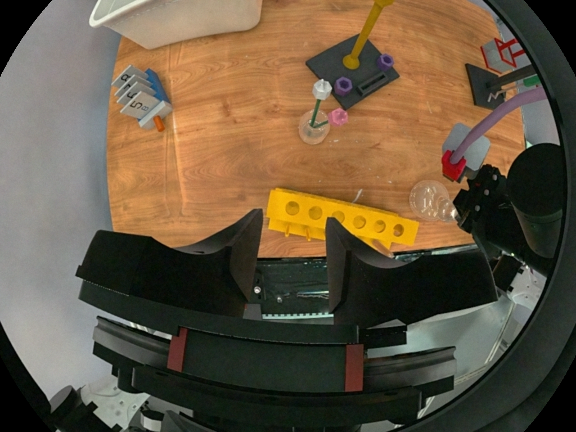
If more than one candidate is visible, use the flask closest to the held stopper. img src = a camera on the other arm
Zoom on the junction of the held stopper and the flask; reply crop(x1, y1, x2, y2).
crop(400, 160, 500, 260)
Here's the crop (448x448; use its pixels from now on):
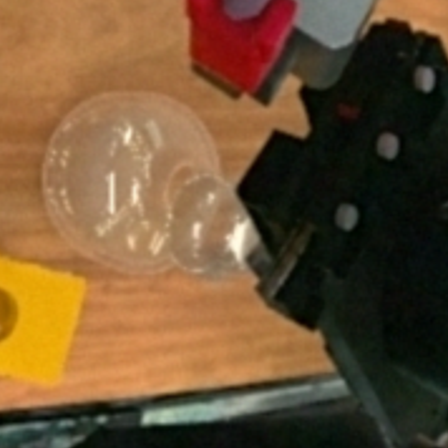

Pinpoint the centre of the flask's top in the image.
[191, 193]

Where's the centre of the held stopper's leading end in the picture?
[202, 223]

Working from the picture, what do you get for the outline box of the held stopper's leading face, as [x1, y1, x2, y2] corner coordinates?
[162, 170, 239, 274]

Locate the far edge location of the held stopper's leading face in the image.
[237, 231]

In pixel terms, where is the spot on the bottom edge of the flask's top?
[183, 231]

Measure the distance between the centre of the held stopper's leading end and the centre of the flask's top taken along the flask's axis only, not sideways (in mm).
14

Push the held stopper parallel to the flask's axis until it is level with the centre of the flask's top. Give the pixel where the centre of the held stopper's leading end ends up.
[180, 217]

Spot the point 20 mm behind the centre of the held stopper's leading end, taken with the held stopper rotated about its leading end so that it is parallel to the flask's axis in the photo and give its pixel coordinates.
[234, 231]

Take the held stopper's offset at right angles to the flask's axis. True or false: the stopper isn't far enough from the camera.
True

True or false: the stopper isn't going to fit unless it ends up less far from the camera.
False

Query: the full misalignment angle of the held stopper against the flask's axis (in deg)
3
